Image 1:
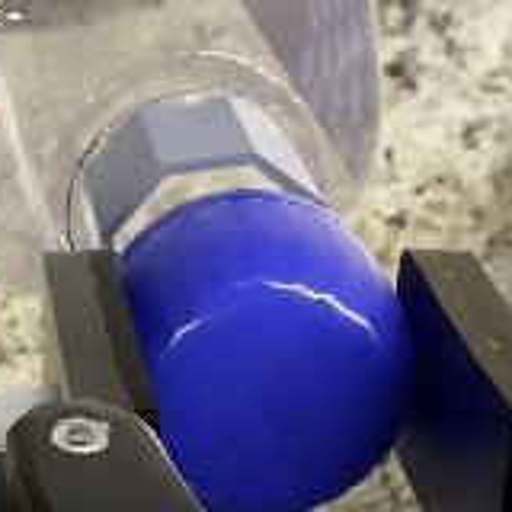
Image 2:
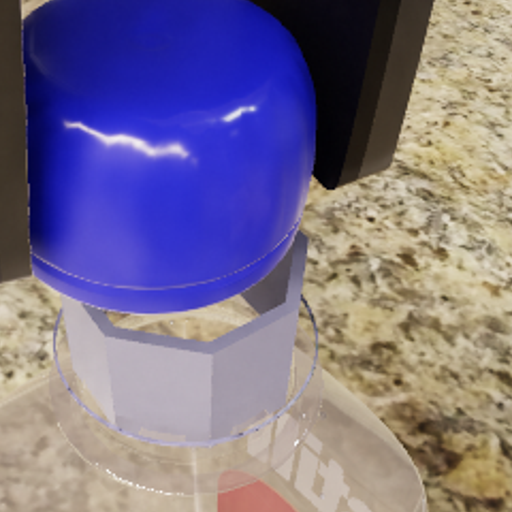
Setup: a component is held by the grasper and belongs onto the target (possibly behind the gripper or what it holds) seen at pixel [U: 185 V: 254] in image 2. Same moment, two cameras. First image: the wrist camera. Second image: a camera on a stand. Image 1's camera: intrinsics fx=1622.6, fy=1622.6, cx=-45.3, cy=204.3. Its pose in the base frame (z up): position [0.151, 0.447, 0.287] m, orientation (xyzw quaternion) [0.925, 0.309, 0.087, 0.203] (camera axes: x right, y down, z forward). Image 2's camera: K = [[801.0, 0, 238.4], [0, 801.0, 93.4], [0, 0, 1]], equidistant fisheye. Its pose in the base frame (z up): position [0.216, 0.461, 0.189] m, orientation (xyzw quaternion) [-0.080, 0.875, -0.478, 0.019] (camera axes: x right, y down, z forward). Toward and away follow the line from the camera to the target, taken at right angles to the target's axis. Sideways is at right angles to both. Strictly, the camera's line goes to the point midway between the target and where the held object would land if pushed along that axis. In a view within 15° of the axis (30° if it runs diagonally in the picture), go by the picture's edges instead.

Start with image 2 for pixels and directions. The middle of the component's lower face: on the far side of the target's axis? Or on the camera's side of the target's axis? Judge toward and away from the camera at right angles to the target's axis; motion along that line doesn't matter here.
Far side
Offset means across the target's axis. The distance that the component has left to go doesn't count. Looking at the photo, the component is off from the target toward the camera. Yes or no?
No
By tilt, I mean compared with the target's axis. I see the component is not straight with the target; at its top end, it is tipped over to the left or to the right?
It is tipped to the right.
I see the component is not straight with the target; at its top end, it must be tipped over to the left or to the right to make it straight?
It must be tipped to the left.
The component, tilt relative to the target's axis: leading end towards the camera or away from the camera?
Away
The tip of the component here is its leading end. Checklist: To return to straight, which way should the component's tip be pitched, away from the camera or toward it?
The tip should be pitched 2° toward the camera.
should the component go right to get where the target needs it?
yes
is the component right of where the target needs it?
no
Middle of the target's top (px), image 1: [215, 260]
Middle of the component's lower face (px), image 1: [234, 314]
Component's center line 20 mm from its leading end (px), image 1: [271, 407]
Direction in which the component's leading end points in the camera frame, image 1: [-0.02, -0.40, 0.92]
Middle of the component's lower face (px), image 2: [149, 207]
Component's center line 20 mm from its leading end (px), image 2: [151, 42]
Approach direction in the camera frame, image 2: [-0.04, 0.84, 0.54]
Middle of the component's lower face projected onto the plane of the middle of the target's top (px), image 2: [150, 230]
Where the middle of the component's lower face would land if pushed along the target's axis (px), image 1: [228, 299]
